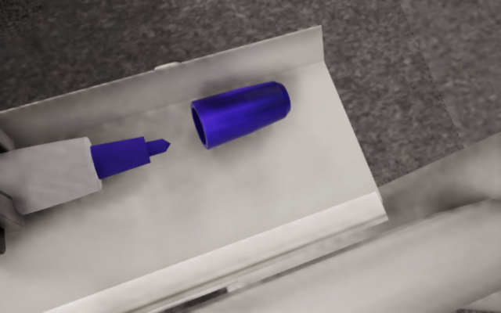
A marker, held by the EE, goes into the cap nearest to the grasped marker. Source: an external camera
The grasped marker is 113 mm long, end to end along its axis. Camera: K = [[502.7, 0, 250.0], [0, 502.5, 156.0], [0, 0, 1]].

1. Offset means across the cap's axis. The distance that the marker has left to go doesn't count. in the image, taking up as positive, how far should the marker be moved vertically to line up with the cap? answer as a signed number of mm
+2 mm
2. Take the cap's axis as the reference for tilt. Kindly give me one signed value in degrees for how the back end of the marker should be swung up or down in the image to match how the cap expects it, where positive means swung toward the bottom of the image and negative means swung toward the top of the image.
+4°
